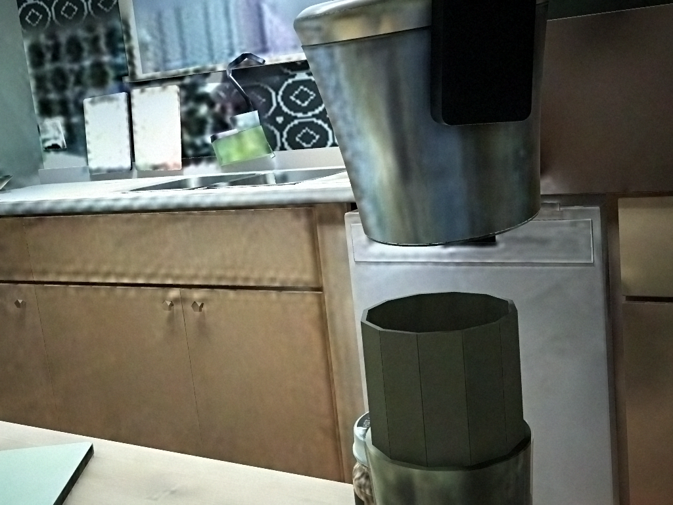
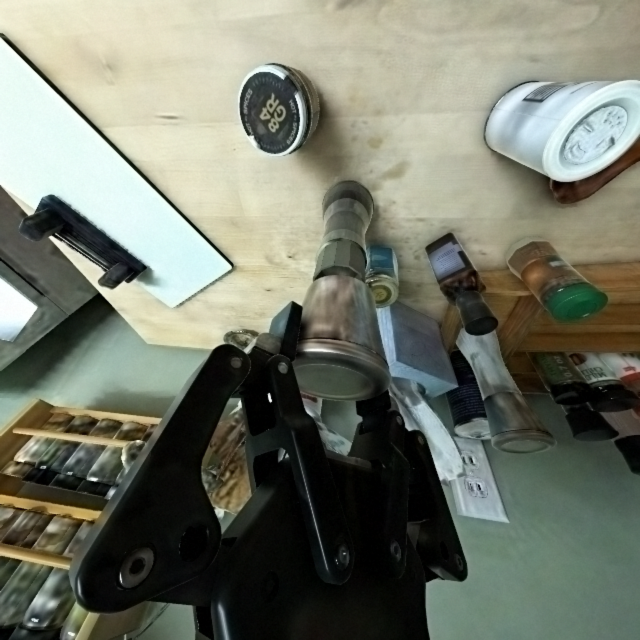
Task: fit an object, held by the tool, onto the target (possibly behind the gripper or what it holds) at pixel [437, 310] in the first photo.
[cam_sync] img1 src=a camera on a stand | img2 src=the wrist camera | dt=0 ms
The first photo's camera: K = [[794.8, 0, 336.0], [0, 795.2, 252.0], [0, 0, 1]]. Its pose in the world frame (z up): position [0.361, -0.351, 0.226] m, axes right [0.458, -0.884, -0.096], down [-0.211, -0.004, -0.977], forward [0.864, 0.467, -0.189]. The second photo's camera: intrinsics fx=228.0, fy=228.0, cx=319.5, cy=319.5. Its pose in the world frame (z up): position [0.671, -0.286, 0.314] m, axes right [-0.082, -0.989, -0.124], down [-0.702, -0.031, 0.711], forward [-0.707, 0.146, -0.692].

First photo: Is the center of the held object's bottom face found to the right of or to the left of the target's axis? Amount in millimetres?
right, 5.3 mm
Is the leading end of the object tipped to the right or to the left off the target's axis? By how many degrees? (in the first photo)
right, 4.0 deg
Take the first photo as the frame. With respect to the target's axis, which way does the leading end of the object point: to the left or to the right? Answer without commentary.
right
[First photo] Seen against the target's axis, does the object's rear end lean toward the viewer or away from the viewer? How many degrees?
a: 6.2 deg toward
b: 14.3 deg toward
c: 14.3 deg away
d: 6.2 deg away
a
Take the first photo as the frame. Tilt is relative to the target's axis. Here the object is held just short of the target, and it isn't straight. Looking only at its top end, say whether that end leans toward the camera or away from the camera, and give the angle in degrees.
Toward the camera, 6.2°
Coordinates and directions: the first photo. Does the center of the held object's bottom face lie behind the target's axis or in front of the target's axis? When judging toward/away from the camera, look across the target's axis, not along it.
behind
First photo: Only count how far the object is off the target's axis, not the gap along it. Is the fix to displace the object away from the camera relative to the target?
No
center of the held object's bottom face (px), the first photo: (450, 218)
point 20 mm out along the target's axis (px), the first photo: (432, 238)
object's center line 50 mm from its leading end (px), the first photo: (424, 32)
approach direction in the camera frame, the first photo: [0.10, 0.98, 0.19]
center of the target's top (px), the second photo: (338, 287)
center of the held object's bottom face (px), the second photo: (339, 300)
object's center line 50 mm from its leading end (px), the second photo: (332, 364)
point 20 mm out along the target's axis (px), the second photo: (336, 303)
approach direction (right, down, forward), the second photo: [0.12, -0.71, 0.69]
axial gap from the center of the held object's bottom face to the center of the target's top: 24.3 mm
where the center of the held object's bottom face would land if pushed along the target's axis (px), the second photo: (341, 280)
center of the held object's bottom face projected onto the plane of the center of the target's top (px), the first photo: (456, 303)
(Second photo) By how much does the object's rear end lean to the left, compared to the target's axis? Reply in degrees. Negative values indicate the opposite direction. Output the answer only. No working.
0.8
